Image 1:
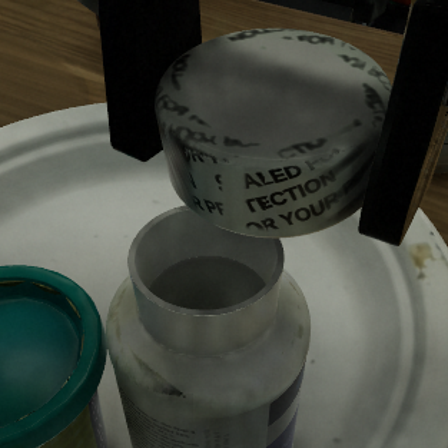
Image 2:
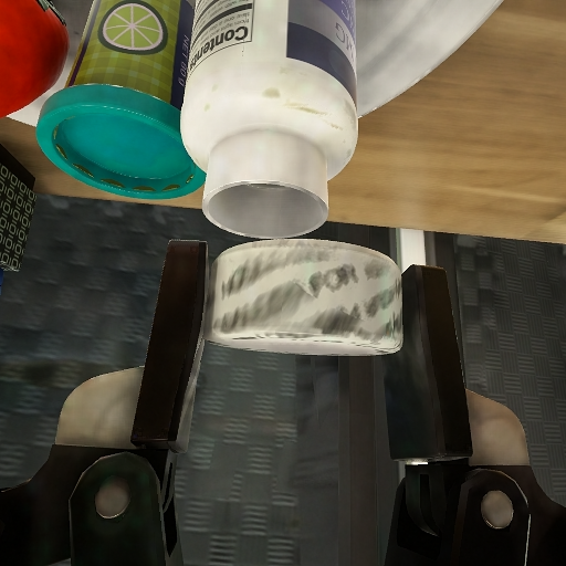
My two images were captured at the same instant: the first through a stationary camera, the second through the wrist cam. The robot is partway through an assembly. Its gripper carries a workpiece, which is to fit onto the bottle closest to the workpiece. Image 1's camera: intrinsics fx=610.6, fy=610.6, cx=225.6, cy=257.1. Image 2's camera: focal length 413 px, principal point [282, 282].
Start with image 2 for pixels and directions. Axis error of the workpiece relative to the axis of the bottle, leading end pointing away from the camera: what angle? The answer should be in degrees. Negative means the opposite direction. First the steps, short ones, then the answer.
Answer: If it were straight, the workpiece would be seen about 71° from end-on
It's seen about 74° from end-on
Its tail end leans 74 - 71 = 3° further from the camera, so its leading end points nearer to the camera
=> -3

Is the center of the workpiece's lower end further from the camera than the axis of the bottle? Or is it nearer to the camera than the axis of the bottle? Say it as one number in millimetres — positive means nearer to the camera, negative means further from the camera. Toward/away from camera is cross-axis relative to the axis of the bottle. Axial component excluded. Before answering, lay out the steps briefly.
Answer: Image 2: leading end at [306, 267], bottle at [265, 214]
Image 1: leading end at [273, 166], bottle at [206, 253]
Let g be the gap along the axis, d the offset away from image 2's camera, and s the offset to the right in image 2
s ≈ 9.7 mm
In image 2 it looks 10.6 mm out along the axis: 0.9 g + 0.44 d - 0.02 s = 10.6
In image 1 it looks 15.8 mm out along the axis: 0.69 g - 0.66 d - 0.29 s = 15.8
Solving: g = 17.1 mm, d = -10.4 mm
=> 10.4

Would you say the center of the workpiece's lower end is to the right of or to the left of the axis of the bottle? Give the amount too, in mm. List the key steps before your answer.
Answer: Leading end at [306, 267], bottle at [265, 214]
Gap along the axis ≈ 17.1 mm
Pushed straight on, it lands at [307, 194]
Its miss has a component of 41.4 px to the right
Scale that way ≈ 4.25 px/mm
Offset = 41.4 / 4.25 = 9.7 mm
=> right, 9.7 mm
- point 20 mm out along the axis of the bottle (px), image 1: [203, 174]
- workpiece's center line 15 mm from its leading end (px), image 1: [274, 97]
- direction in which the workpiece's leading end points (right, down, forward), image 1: [0.05, 0.65, 0.76]
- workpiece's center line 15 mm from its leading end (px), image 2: [302, 338]
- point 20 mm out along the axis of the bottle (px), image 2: [261, 291]
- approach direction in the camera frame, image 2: [0.03, -0.96, 0.29]
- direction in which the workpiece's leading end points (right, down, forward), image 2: [0.06, -0.97, 0.24]
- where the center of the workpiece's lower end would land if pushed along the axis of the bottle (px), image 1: [268, 232]
